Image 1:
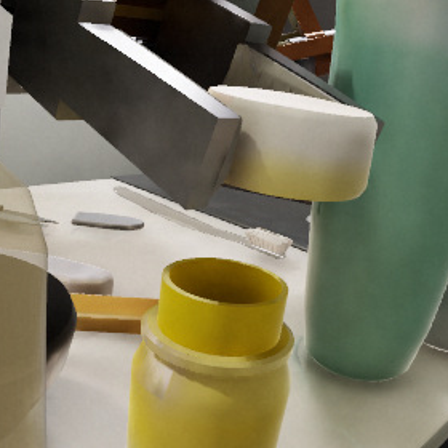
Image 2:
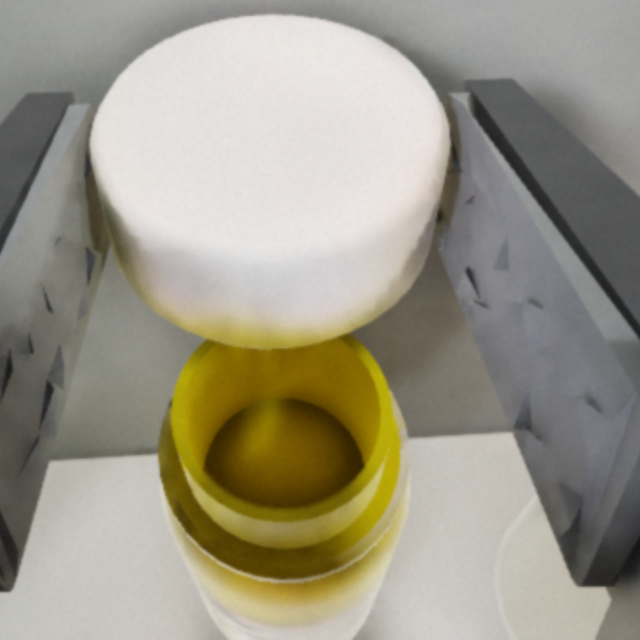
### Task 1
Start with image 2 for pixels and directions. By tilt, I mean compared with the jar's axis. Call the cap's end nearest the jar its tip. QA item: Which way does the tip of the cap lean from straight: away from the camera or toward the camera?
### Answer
The tip leans 2.3° toward the camera.

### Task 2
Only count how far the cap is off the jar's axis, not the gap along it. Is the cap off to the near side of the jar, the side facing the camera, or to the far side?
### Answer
far

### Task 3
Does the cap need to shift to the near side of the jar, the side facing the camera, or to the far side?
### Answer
near
